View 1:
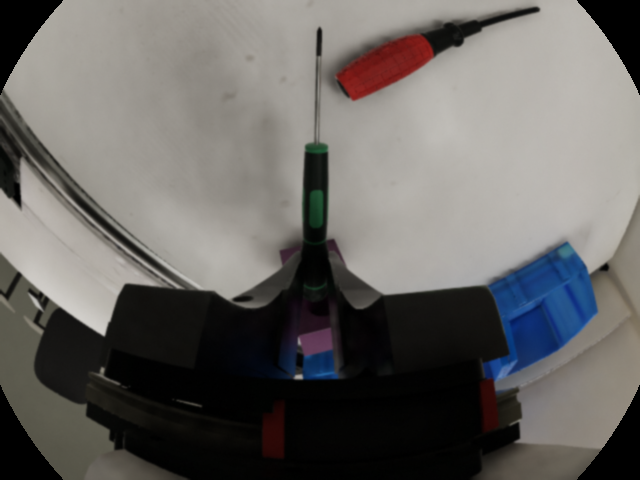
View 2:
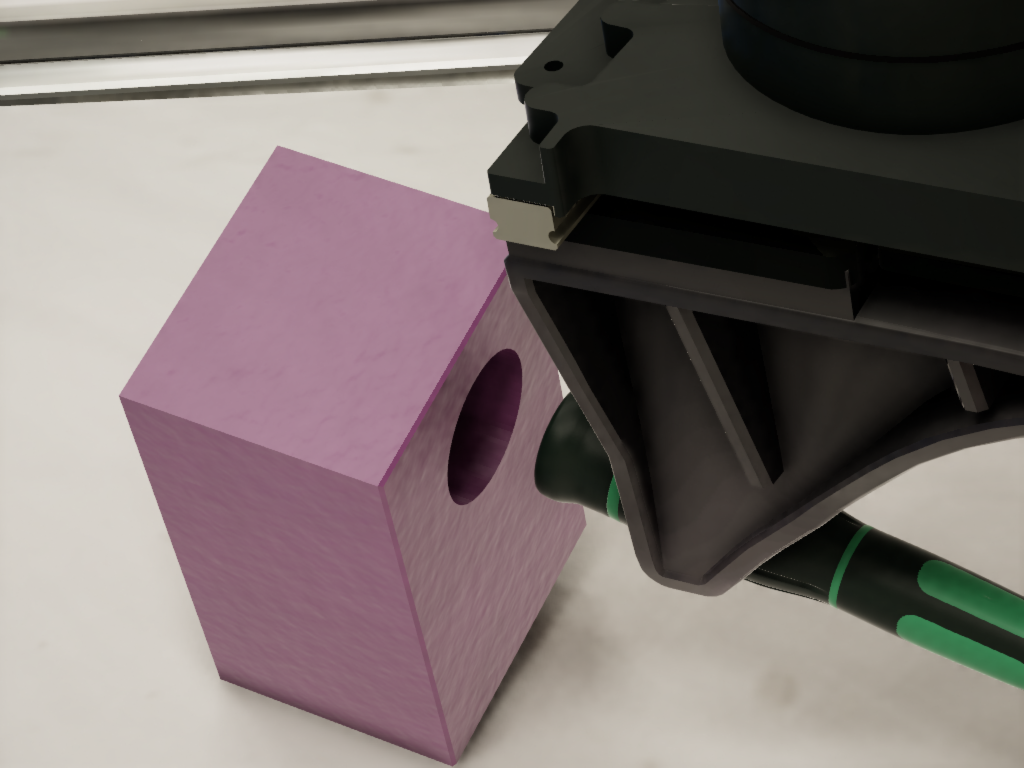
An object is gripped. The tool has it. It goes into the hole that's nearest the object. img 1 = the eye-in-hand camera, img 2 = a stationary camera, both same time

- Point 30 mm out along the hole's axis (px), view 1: [320, 275]
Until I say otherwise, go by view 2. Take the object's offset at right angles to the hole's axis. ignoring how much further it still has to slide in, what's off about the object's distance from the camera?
it's too far
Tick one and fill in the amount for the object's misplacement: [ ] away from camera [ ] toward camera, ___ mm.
Away from camera, 5.0 mm
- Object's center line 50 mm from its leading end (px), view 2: [863, 571]
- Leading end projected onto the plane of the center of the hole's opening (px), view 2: [501, 414]
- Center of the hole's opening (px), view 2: [485, 427]
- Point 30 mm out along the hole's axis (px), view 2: [670, 490]
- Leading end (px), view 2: [560, 434]
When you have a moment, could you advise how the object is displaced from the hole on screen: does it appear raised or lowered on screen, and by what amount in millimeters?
Raised, 2.5 mm
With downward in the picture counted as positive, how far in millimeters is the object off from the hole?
-2.5 mm
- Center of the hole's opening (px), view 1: [322, 301]
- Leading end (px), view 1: [313, 291]
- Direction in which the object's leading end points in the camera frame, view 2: [-0.86, -0.39, 0.33]
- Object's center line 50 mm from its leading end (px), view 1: [314, 233]
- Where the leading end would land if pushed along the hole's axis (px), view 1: [314, 299]
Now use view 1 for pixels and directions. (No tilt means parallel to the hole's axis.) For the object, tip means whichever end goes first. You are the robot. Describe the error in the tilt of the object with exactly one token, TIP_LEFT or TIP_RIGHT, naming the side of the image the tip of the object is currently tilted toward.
TIP_LEFT
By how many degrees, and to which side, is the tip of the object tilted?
4° to the left
